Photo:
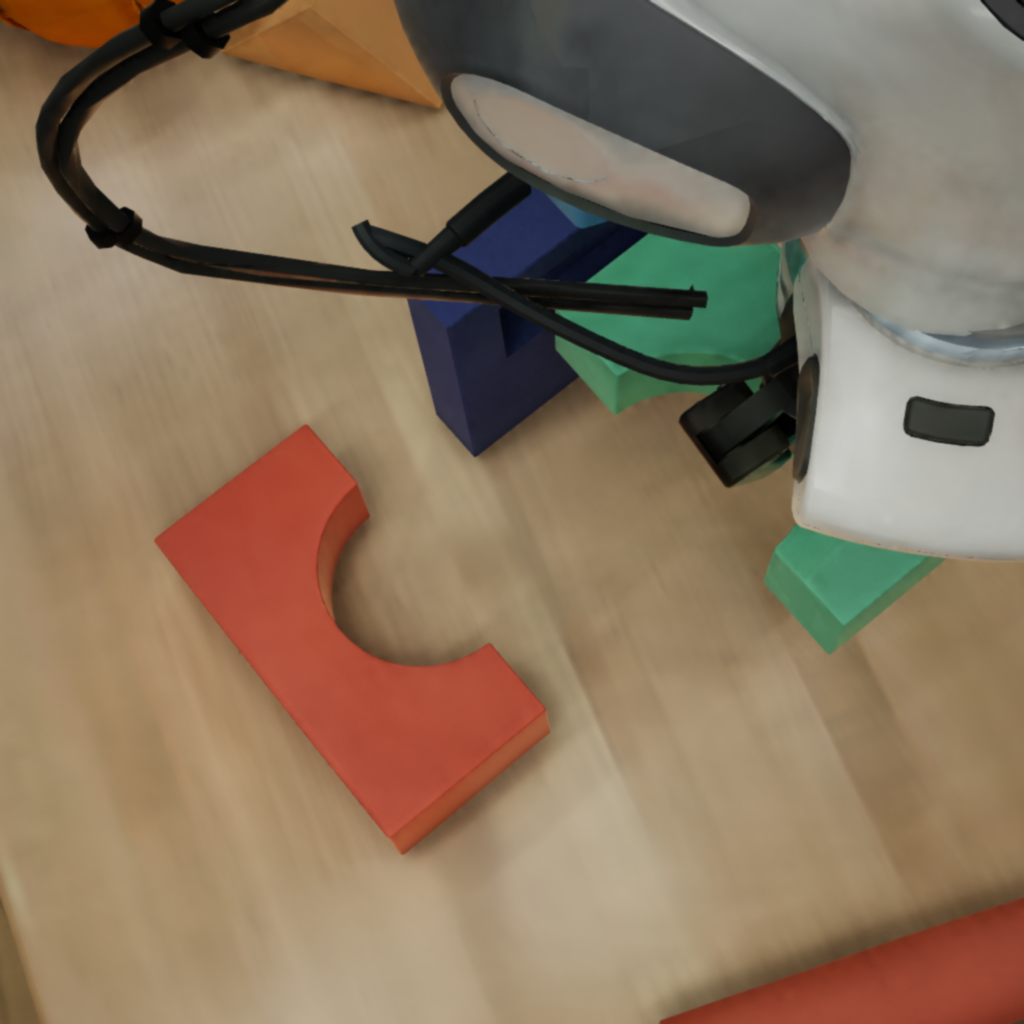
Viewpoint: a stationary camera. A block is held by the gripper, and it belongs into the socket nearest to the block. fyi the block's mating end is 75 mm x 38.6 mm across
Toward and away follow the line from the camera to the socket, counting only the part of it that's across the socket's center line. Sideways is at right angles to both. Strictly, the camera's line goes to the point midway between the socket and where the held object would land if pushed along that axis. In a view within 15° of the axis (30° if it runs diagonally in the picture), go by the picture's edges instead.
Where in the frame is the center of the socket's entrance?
x=583, y=272
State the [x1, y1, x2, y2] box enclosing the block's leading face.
[551, 180, 714, 347]
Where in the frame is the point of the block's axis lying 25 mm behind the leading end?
x=677, y=314
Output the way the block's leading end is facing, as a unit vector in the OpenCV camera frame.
[-0.63, -0.73, 0.27]
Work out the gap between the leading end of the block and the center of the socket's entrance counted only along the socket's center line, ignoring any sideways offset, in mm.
15 mm
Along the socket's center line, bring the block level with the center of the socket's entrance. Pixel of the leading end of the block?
x=605, y=238
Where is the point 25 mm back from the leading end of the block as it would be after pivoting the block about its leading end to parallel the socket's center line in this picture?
x=678, y=312
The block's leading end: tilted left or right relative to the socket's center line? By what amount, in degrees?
right, 1°
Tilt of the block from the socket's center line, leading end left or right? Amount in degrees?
right, 1°
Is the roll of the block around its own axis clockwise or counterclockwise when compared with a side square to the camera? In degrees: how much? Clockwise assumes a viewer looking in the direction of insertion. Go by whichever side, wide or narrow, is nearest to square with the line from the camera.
clockwise, 18°
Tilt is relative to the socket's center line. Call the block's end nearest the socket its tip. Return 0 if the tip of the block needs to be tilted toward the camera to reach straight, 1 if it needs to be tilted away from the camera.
1
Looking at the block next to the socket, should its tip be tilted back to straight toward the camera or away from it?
Its tip should be tilted back away from the camera.
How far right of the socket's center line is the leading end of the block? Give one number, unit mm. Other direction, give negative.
14
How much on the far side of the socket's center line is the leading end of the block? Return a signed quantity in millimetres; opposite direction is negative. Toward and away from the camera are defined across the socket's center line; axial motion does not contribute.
-9
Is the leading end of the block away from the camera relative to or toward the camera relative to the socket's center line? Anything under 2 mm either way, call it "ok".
toward
